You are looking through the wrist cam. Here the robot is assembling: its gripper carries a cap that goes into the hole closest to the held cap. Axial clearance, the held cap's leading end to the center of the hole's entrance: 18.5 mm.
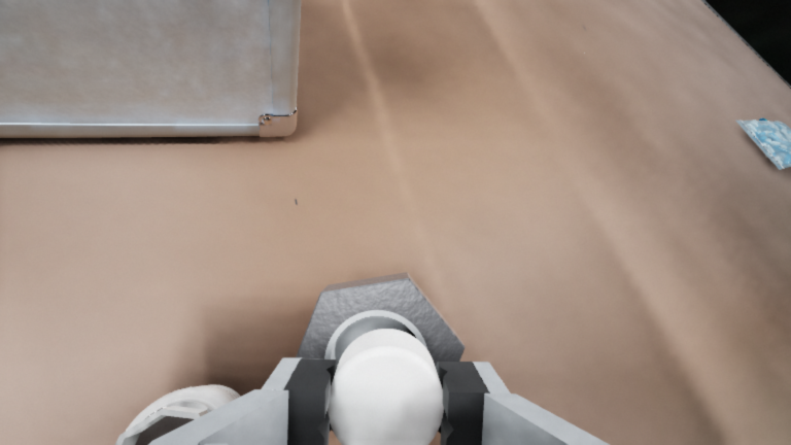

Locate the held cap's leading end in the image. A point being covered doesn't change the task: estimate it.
(386, 377)

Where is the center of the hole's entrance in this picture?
(377, 362)

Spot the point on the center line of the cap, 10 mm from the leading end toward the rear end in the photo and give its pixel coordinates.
(386, 397)

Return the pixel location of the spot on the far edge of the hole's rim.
(373, 409)

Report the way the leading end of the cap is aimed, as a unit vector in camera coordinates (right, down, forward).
[-0.03, -0.01, 1.00]

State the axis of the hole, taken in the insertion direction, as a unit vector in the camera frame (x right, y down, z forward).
[-0.02, 0.01, 1.00]

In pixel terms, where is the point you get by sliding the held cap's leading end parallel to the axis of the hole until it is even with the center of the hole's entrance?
(386, 351)

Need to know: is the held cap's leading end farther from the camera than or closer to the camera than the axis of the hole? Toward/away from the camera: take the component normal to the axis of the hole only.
Closer
